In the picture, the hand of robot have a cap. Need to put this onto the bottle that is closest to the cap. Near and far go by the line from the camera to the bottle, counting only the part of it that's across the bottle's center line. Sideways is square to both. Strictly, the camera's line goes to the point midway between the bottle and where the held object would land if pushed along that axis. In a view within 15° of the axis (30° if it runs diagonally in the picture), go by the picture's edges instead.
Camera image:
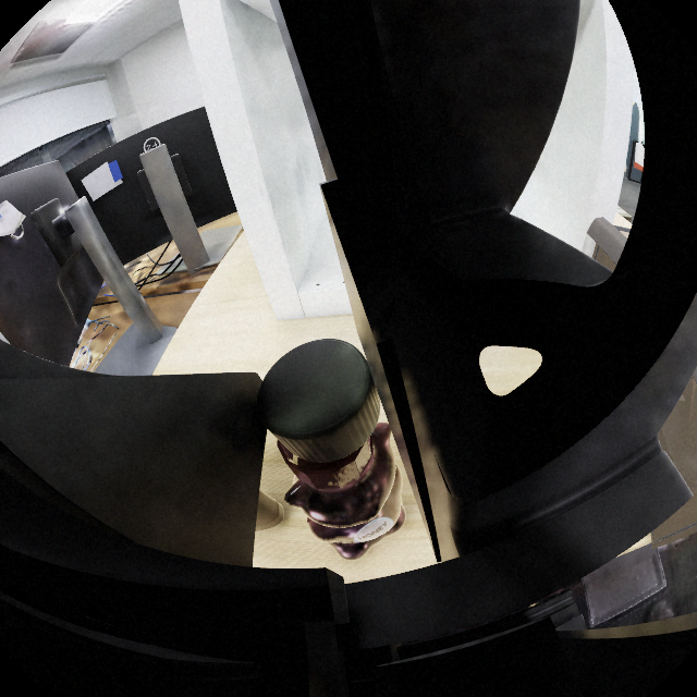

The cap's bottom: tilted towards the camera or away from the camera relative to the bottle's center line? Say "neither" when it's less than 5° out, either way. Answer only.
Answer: neither

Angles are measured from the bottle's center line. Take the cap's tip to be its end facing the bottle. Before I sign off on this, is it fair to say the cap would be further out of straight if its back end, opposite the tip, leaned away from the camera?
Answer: No

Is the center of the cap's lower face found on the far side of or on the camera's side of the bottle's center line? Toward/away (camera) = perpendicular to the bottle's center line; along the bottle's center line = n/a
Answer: Far side

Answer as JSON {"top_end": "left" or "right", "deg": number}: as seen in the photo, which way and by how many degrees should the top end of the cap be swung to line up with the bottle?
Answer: {"top_end": "right", "deg": 8}

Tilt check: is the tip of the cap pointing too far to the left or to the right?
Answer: right
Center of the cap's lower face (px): (327, 411)
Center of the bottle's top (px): (320, 431)
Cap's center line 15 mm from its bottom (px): (313, 390)
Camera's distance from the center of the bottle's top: 11.5 cm
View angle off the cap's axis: 32°
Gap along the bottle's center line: 5 mm
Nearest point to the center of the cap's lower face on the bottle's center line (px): (317, 424)
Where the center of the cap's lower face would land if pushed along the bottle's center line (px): (330, 419)
